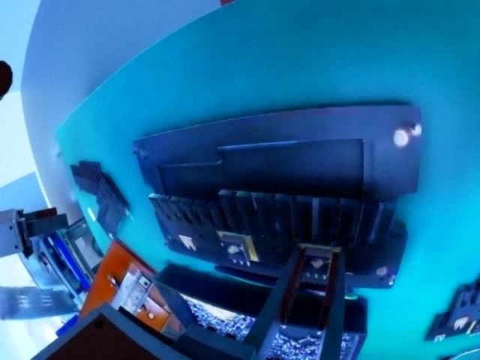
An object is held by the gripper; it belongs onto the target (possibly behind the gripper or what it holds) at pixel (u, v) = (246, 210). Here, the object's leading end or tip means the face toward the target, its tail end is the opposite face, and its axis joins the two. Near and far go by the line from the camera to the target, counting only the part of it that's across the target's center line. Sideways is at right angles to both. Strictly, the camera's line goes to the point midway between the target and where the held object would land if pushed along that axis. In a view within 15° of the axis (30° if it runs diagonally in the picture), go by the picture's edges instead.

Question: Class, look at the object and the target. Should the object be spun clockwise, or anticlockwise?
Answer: anticlockwise
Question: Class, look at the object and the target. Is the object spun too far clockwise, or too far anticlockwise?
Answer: clockwise
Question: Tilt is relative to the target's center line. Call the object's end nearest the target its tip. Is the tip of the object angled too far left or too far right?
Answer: Too far left
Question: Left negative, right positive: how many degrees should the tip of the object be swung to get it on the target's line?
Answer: 11°
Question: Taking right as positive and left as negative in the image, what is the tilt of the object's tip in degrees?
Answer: -11°
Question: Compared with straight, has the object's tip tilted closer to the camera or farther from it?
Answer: Closer to the camera.
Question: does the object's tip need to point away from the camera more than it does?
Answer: yes
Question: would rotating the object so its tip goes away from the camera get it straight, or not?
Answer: yes
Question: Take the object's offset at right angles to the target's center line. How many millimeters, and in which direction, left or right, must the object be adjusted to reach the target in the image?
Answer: 11.5 mm, left
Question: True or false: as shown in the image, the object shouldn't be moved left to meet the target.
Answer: False
